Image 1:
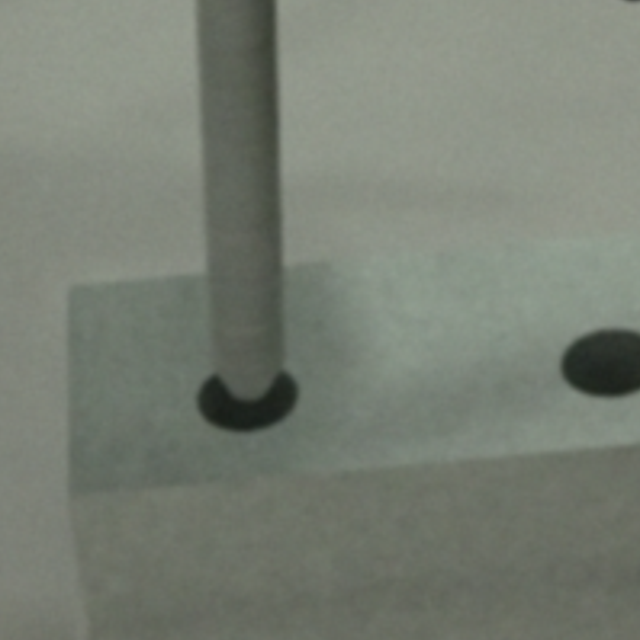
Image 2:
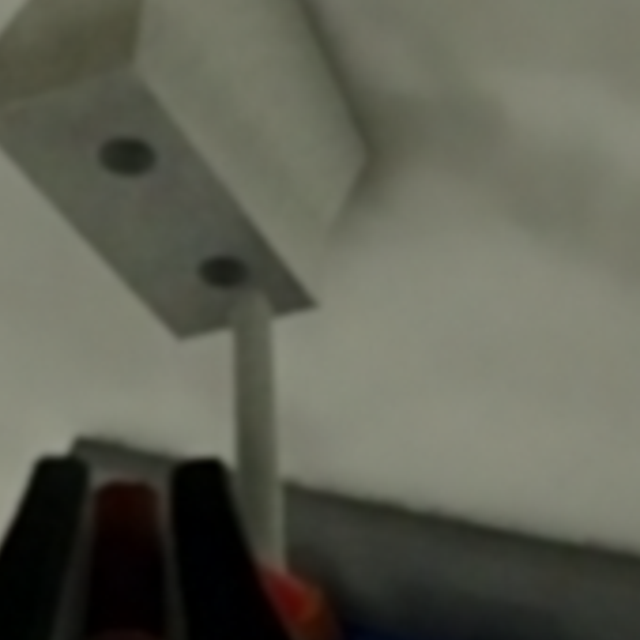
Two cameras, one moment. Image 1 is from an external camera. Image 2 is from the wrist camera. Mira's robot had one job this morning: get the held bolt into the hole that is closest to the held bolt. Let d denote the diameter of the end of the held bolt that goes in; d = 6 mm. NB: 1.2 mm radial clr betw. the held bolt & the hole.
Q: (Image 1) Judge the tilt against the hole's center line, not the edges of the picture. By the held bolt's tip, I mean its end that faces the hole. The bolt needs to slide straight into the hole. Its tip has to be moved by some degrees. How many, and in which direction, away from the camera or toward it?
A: 7.1 degrees, toward the camera.
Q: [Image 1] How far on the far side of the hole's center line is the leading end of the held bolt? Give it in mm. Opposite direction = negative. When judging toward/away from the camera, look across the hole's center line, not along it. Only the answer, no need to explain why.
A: -5.2
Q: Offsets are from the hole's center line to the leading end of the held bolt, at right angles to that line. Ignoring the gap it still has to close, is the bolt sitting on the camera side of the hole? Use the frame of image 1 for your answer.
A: Yes
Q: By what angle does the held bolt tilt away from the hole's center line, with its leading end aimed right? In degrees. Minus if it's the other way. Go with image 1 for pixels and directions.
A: -4.2
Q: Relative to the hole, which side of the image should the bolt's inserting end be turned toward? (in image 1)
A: Right
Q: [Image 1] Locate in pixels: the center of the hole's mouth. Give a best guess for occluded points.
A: x=247, y=396
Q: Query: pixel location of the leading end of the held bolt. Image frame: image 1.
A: x=248, y=388
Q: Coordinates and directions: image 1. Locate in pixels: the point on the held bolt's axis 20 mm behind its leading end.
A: x=243, y=219
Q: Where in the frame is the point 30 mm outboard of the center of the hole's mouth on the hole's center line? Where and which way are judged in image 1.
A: x=206, y=115
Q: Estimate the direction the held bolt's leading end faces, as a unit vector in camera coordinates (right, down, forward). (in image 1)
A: [0.02, 0.67, 0.74]
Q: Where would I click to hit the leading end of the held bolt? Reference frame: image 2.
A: x=251, y=293
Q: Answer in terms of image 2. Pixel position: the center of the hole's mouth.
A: x=223, y=272
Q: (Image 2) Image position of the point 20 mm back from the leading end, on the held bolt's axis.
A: x=254, y=399
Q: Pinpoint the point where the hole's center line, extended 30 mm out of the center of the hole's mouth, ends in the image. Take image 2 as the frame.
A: x=212, y=444
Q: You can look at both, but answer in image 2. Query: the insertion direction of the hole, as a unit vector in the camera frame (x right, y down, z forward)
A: [0.06, -0.78, 0.62]
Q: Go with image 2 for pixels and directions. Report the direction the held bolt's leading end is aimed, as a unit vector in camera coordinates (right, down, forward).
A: [0.00, -0.70, 0.72]
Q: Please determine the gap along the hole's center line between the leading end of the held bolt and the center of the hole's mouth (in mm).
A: 5.6
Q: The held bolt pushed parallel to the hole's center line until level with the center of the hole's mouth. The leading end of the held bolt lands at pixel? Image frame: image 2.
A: x=252, y=262
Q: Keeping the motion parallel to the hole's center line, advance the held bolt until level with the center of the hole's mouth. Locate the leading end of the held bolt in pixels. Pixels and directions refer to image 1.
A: x=256, y=439
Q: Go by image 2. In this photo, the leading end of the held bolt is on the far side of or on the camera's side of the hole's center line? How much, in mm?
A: 3.0 mm to the camera's side
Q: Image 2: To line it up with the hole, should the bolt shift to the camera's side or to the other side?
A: the other side
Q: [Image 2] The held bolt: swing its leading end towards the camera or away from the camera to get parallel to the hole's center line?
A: towards
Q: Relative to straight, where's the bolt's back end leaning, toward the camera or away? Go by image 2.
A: It's leaning toward the camera.
